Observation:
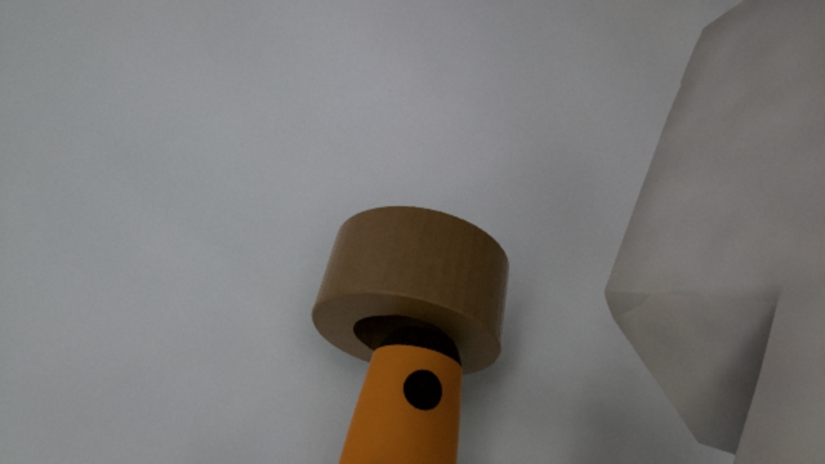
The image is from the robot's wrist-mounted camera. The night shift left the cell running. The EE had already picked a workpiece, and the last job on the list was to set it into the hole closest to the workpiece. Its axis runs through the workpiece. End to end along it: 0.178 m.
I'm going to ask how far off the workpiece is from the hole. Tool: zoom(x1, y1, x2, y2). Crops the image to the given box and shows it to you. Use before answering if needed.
zoom(290, 170, 540, 420)
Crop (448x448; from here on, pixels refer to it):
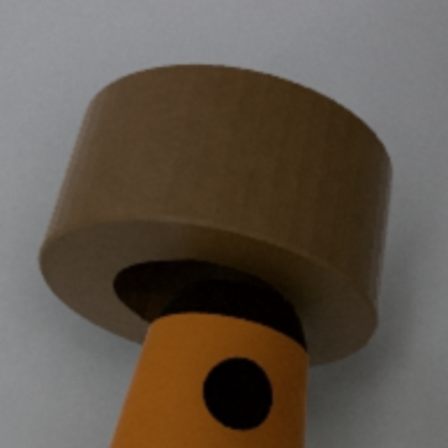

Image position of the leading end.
[236, 304]

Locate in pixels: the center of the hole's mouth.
[204, 304]

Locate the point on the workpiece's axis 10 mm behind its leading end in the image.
[223, 373]

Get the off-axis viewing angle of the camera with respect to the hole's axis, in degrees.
67.7°

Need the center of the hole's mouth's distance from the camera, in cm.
14.2 cm

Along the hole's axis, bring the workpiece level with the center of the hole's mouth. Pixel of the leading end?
[238, 294]

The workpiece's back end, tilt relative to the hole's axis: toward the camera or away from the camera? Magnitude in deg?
away, 0.4°

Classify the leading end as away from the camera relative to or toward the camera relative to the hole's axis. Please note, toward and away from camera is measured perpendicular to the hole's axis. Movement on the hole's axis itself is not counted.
toward

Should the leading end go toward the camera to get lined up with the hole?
no

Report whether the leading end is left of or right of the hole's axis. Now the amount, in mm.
right, 4.5 mm
